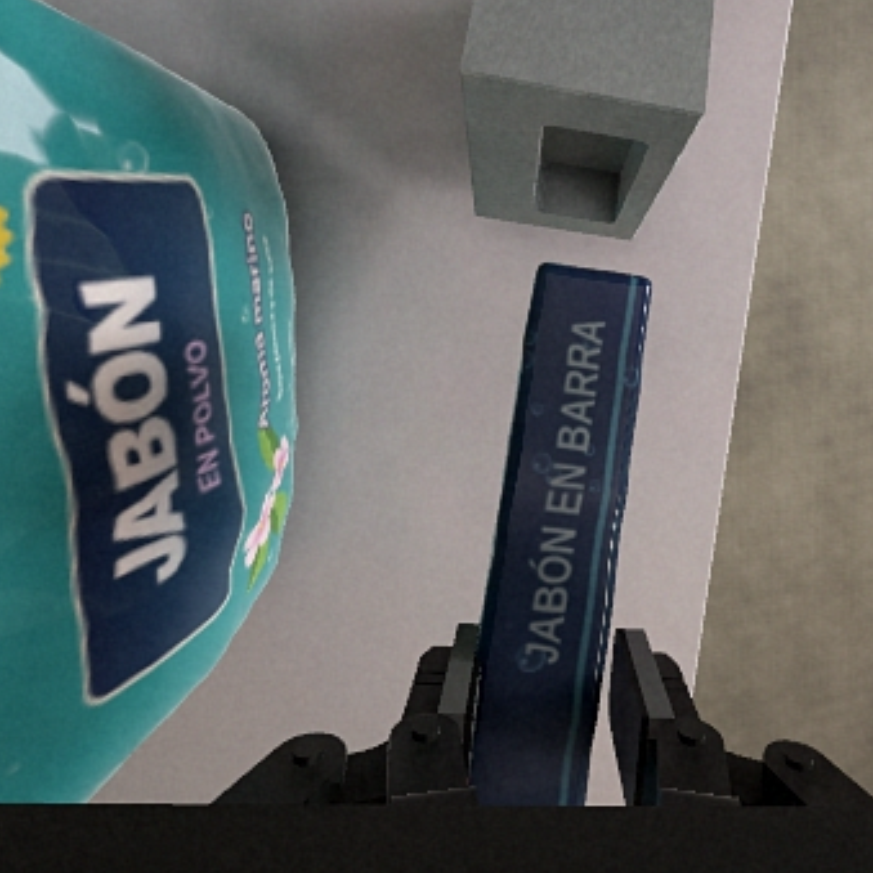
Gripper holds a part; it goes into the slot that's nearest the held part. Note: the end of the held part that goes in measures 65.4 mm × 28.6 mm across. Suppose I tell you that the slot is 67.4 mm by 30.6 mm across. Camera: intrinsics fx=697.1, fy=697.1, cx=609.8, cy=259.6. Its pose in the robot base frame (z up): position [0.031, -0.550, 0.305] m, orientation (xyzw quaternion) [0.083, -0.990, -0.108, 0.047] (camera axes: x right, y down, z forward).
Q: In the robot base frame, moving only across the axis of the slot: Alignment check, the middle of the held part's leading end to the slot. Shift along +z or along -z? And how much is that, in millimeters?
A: Hard to tell from this view: somewhere between 20.0 mm -z and 10.0 mm -z. A closer look or another angle would help.
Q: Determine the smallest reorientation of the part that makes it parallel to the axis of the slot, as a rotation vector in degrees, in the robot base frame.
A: [9, 0, 0]
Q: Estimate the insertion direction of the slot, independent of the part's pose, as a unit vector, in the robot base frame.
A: [0.00, -0.87, -0.49]
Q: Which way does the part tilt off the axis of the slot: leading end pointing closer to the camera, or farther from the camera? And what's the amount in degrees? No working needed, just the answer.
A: closer, 9 deg
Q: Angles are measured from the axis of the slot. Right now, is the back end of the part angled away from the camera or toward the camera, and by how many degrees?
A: Away from the camera, 9 degrees
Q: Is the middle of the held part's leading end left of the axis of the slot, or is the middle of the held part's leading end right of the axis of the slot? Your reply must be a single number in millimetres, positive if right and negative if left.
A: +4.6
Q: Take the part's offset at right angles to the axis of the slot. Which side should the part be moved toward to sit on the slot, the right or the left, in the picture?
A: left
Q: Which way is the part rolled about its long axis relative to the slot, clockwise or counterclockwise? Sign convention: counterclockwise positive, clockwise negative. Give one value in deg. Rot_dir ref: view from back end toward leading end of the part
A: 0
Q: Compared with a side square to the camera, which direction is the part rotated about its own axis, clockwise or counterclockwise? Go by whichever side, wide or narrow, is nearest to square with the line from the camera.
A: clockwise
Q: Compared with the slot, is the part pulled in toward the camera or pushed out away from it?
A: Pulled in
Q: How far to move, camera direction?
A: 18.3 mm away from the camera.
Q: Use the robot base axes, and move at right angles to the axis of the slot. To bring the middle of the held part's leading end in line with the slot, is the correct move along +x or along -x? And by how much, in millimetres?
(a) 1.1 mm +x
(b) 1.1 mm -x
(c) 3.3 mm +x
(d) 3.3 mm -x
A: c
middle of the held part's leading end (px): (585, 280)
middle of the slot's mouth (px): (583, 181)
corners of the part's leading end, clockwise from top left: (539, 257), (654, 275), (618, 296), (535, 283)
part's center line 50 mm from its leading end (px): (558, 464)
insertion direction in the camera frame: [0.11, -0.95, 0.30]
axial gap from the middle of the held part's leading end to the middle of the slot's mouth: 37.1 mm
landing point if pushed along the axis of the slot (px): (601, 158)
